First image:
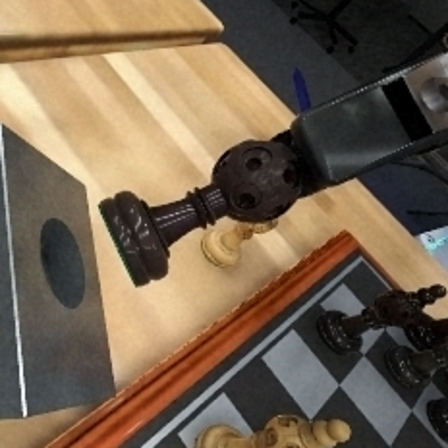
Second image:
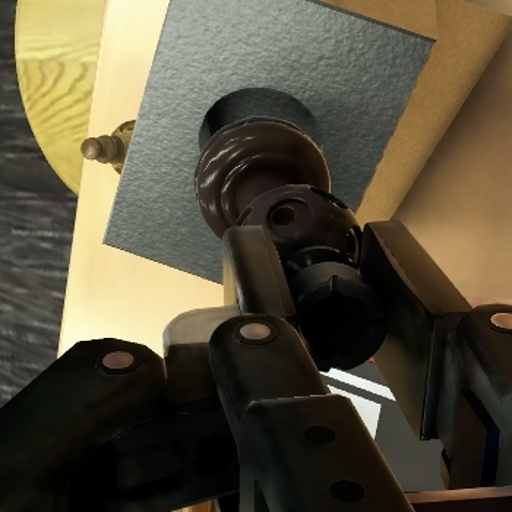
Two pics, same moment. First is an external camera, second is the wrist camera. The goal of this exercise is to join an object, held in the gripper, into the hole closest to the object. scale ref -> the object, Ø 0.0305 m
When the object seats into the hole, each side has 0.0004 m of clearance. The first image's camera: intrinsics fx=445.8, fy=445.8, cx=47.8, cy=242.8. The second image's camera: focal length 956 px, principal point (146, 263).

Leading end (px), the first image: (116, 245)
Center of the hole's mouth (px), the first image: (64, 262)
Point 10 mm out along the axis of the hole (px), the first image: (91, 255)
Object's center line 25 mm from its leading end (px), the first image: (190, 211)
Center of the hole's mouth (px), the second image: (259, 145)
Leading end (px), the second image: (256, 176)
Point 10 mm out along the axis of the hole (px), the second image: (254, 163)
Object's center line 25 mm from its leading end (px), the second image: (276, 214)
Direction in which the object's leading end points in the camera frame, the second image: [-0.06, -0.40, 0.92]
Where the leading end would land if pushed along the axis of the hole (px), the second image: (266, 141)
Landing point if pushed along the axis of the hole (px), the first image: (65, 258)
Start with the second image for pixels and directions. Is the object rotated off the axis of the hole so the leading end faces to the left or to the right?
Left
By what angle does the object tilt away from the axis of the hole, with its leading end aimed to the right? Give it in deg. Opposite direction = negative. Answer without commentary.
-14
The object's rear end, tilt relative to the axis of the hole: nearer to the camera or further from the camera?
Nearer
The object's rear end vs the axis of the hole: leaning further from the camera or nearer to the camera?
Nearer
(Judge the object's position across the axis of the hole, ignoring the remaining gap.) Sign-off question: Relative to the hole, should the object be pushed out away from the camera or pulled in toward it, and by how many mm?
Out away from the camera, 1 mm
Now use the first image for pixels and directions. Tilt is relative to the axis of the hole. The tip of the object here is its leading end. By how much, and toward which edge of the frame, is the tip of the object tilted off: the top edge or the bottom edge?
10° toward the bottom edge
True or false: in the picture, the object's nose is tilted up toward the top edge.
False
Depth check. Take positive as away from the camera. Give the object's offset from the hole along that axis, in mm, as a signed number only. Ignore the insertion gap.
+2
